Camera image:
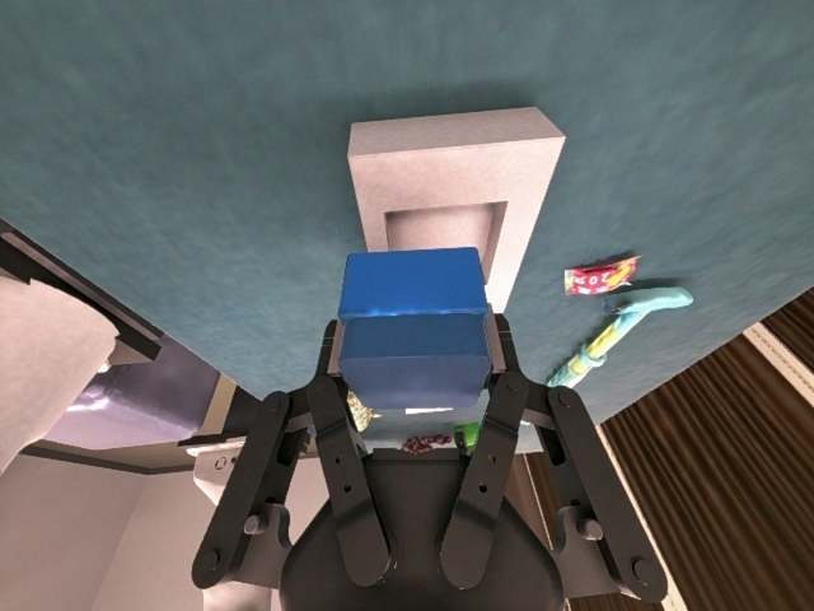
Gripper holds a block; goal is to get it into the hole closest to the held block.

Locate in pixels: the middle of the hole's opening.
(443, 254)

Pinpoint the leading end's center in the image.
(415, 291)

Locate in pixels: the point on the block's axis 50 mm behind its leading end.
(416, 373)

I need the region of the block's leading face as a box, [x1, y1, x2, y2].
[347, 246, 477, 323]

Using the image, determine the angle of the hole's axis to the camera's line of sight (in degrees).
43 degrees

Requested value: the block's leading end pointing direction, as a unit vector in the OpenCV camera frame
[0.01, -0.80, 0.61]

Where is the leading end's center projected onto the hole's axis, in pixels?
(450, 288)

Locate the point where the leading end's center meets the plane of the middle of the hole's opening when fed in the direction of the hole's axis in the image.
(411, 256)

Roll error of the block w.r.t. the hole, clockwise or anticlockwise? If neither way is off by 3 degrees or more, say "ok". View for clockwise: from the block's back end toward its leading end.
ok

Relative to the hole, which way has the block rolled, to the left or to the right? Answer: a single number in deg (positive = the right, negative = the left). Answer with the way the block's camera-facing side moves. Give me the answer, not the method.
-1

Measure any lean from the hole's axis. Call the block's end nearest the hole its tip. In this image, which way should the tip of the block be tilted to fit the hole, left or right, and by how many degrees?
Left, 5 degrees

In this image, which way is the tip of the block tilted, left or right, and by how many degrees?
Right, 5 degrees

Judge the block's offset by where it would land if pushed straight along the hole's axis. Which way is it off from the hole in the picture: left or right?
Left
